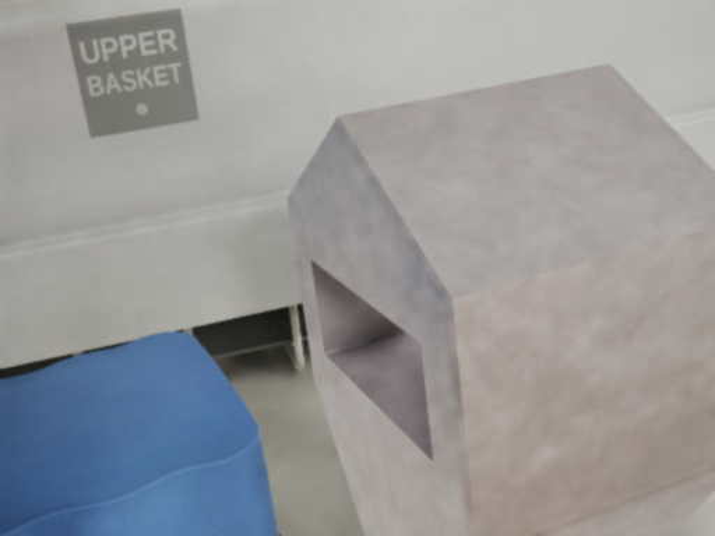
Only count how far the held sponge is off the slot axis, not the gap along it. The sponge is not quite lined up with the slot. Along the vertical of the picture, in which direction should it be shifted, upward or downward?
Upward
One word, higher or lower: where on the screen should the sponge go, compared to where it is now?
higher
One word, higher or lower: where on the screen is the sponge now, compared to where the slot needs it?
lower
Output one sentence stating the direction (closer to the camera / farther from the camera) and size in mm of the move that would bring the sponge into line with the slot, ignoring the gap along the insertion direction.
Move it 18 mm farther from the camera.
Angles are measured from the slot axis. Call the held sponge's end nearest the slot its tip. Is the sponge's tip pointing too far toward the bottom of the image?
No
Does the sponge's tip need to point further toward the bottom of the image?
Yes
